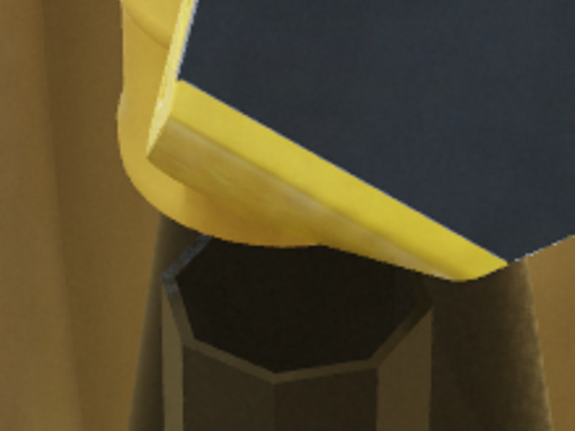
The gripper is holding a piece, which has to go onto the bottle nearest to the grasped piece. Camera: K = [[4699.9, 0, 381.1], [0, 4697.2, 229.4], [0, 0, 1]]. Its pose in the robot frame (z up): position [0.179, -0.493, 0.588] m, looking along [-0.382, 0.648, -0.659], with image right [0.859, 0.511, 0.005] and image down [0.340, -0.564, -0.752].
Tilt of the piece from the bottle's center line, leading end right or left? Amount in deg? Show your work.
Leading end at (284, 139)
10 mm back along its center line: (284, 62)
If it were straight, that would be at (283, 63)
The difference has a component of 0.9 px right
At about 9.97 px/mm, that's 0.9 / 9.97 = 0.1 mm
Its top leans asin(0.1 / 10) = 1° that way, so its leading end points left
Answer: 1° left
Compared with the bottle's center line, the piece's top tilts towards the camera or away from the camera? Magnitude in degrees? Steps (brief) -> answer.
If it were straight, the piece would be seen about 50° from end-on
It's seen about 51° from end-on
Its top leans 51 - 50 = 1° away from the camera, so its leading end points towards the camera
Answer: 1° away
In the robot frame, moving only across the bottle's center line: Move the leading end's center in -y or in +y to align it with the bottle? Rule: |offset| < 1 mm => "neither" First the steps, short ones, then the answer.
Move right ≈ 1.1 mm, along [0.85, 0.53, 0.00]
Move away from the camera ≈ -5.1 mm, along [-0.53, 0.85, 0.00]
y: 1.1 × 0.53 + -5.1 × 0.85 = -3.8 mm
Answer: -y
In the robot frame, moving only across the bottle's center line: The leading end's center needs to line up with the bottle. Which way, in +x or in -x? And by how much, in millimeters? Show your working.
Move right ≈ 1.1 mm, along [0.85, 0.53, 0.00]
Move away from the camera ≈ -5.1 mm, along [-0.53, 0.85, 0.00]
x: 1.1 × 0.85 + -5.1 × -0.53 = 3.6 mm
Answer: 3.6 mm +x
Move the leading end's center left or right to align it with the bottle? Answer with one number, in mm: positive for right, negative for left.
1.1
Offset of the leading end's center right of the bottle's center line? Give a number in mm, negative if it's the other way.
-1.1
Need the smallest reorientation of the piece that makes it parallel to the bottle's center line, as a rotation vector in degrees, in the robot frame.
[1, 0, 0]
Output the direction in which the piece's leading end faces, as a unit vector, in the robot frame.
[0.00, -0.02, -1.00]
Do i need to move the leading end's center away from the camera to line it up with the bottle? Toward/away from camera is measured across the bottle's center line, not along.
No
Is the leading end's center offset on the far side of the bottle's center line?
Yes
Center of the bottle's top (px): (297, 290)
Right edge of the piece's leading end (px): (450, 138)
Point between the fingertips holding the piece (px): (214, 63)
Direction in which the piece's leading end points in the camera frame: [-0.01, 0.76, 0.65]
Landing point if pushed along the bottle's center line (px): (286, 257)
